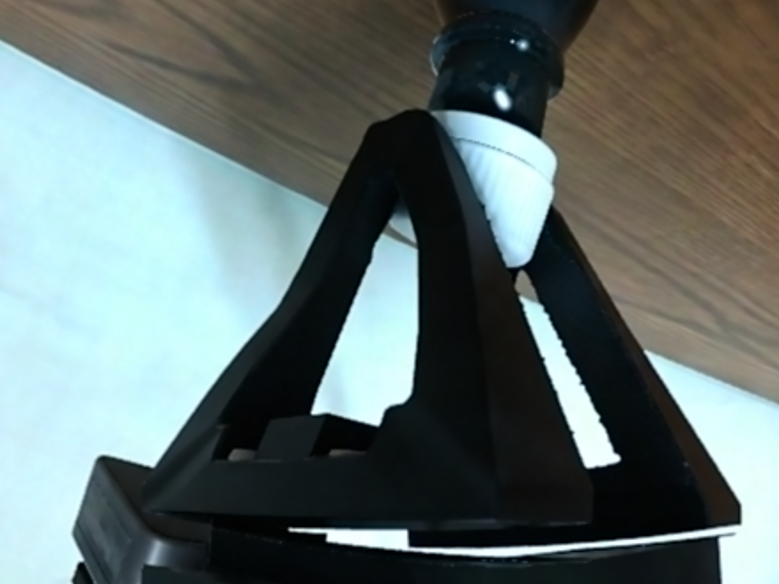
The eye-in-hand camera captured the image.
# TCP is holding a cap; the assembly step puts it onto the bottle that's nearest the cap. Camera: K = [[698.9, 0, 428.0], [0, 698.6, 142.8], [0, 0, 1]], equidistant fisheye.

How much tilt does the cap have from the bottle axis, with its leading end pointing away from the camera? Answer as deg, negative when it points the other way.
-9.9
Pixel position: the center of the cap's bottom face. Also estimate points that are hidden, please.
[487, 144]
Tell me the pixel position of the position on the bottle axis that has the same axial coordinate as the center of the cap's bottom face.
[478, 142]
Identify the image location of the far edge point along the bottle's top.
[475, 156]
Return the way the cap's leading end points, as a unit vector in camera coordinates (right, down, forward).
[0.31, -0.89, 0.33]
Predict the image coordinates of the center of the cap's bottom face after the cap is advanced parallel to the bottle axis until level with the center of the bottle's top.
[490, 129]
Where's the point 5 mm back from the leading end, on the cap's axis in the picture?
[479, 166]
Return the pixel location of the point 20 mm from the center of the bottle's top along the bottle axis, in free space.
[460, 215]
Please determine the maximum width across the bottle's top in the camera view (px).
118 px
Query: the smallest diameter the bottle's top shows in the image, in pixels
62 px
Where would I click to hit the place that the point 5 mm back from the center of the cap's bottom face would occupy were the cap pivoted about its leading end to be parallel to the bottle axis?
[481, 165]
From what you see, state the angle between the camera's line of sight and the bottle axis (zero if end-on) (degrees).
58.1°
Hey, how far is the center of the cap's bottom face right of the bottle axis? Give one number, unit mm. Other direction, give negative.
2
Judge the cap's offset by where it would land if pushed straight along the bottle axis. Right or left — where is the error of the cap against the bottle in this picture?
Right
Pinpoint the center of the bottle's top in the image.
[482, 128]
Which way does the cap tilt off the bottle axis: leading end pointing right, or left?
Right
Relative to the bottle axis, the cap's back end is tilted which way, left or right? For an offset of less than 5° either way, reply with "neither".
neither
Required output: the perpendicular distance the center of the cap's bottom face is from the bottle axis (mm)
2 mm
